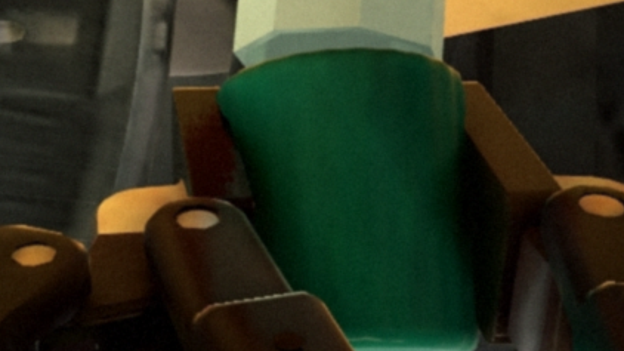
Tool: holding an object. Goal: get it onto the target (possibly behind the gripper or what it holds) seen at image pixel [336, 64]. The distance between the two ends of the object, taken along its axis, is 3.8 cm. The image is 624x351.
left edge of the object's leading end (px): (215, 92)
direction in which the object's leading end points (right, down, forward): [-0.01, -0.97, 0.23]
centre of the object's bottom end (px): (336, 86)
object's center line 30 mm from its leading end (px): (347, 296)
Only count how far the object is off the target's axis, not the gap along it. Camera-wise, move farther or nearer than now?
Nearer
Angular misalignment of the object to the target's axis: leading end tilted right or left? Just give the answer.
left
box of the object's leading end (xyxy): [215, 42, 462, 121]
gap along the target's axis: 2.3 mm
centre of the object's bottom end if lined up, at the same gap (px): (335, 80)
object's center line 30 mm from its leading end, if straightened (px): (322, 295)
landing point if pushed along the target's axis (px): (337, 70)
